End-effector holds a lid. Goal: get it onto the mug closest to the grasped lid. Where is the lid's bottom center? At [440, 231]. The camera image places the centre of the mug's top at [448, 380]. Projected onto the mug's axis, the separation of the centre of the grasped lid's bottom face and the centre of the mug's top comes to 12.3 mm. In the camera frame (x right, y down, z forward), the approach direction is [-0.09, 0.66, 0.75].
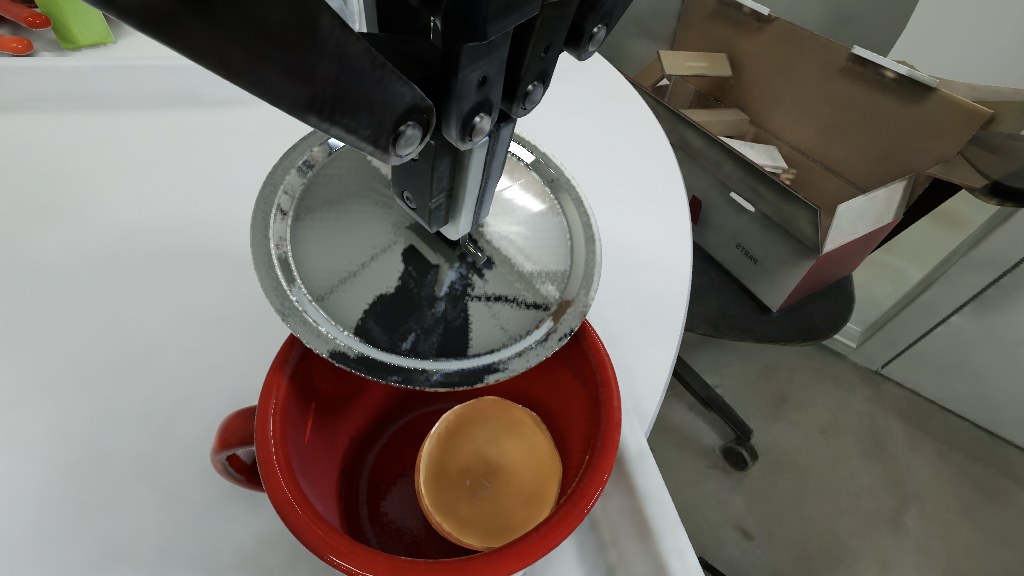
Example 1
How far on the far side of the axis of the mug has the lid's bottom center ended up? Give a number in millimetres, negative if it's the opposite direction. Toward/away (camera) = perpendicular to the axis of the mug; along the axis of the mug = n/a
44.1
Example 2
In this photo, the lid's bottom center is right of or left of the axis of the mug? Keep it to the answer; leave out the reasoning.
Left
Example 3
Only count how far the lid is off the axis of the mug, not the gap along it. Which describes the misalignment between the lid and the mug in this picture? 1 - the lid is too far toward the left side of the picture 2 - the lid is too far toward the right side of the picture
1
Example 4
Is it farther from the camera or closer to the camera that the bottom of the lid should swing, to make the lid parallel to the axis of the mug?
Closer
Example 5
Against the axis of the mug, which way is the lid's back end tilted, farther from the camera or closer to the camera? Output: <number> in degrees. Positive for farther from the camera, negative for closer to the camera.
-12
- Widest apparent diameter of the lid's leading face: 298 px
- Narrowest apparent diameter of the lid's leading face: 240 px
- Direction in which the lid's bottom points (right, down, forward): [-0.21, 0.48, 0.85]
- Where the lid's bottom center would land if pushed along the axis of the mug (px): [441, 259]
